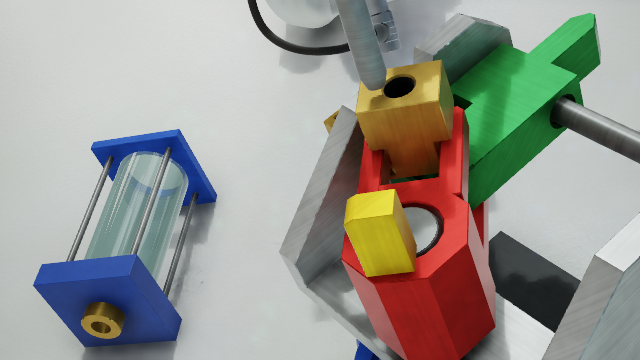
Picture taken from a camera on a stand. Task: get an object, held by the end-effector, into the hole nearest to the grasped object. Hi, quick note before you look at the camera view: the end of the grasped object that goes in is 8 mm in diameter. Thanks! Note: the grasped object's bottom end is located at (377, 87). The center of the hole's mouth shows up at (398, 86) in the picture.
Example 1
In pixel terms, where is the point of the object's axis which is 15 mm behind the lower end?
(361, 37)
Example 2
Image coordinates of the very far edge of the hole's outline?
(395, 77)
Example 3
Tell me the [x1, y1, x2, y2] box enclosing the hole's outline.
[383, 75, 413, 96]
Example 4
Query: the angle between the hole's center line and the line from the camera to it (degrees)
51.7
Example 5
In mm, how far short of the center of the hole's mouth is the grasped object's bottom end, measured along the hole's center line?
3.7 mm
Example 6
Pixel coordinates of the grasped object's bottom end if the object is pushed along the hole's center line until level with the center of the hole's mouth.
(380, 97)
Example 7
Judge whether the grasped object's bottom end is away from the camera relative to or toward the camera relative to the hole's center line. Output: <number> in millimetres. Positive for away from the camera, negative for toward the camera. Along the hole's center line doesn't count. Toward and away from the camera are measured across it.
-2.0
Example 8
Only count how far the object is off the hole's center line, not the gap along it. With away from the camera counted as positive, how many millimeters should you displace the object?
2.0 mm
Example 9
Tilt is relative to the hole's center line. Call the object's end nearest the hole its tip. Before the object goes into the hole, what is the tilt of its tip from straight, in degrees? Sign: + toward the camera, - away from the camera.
+20.1°
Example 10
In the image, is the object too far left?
Yes
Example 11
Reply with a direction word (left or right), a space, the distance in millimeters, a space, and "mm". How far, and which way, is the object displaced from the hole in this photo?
left 5.8 mm
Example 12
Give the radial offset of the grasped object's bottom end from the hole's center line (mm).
6.1
